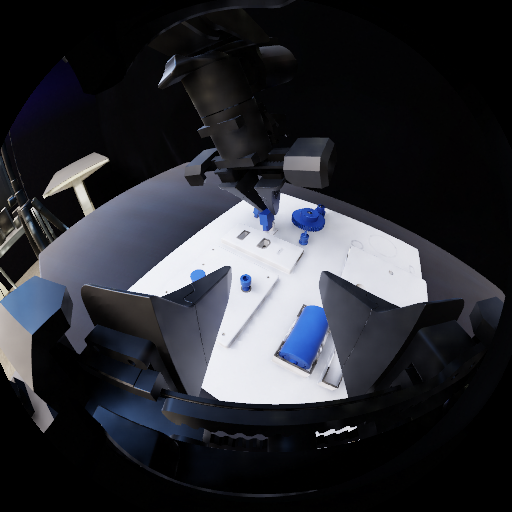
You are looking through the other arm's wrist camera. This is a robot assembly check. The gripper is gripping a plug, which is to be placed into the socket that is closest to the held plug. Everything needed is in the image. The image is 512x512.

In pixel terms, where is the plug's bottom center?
(268, 228)

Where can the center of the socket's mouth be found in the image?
(264, 243)

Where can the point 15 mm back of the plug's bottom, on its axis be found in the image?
(267, 219)

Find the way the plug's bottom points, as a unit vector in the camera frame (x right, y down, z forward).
[0.14, 0.81, 0.58]

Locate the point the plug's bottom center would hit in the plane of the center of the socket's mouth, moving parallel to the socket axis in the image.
(267, 240)

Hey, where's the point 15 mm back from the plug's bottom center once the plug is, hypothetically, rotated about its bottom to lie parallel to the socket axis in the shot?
(269, 219)

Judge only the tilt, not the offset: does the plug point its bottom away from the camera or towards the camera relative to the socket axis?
Towards

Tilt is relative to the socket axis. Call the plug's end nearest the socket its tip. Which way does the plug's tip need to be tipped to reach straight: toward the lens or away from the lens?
Away from the lens, by 8.5°.

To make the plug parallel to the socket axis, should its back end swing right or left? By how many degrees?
10.1 deg right

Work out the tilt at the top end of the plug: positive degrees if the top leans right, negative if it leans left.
-10.1°

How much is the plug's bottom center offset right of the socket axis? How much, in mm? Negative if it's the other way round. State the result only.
4.1

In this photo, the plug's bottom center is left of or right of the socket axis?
Right

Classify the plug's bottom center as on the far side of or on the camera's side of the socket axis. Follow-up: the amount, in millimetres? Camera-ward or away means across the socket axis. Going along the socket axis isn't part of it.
Unclear from this view: probably between 0.0 mm and 10.0 mm to the far side. I'd look again from closer, or from another side.
